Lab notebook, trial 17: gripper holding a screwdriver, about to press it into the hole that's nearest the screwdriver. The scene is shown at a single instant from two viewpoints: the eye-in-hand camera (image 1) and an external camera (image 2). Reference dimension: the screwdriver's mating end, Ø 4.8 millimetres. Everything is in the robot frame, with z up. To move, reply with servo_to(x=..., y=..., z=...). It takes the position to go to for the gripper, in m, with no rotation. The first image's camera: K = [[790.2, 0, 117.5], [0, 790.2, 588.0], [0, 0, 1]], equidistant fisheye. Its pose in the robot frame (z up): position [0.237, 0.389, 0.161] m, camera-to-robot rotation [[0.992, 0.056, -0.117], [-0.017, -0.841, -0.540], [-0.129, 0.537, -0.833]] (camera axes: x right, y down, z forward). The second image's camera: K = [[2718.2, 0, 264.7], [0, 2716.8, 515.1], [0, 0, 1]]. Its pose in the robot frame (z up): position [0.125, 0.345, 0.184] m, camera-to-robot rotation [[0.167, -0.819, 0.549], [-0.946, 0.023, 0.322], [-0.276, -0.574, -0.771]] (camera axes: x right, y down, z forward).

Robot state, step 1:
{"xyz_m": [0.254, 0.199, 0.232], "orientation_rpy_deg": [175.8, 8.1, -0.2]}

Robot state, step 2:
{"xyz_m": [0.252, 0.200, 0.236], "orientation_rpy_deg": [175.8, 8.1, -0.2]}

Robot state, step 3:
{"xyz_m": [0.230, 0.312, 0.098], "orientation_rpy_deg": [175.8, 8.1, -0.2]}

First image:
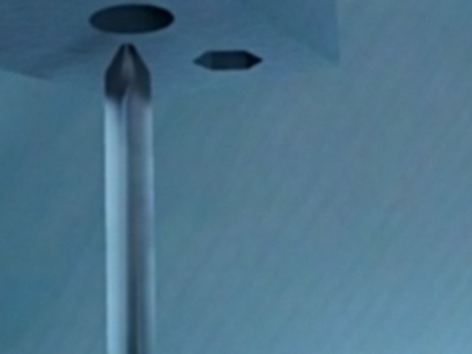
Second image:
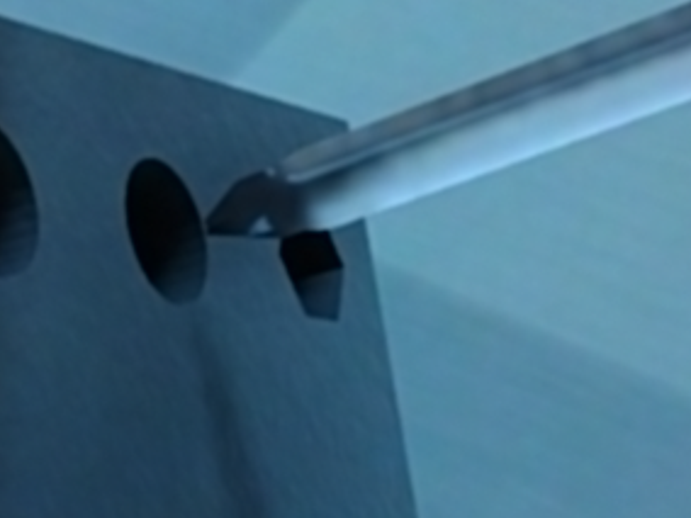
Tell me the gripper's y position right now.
0.312 m

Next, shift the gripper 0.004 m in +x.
servo_to(x=0.234, y=0.312, z=0.098)
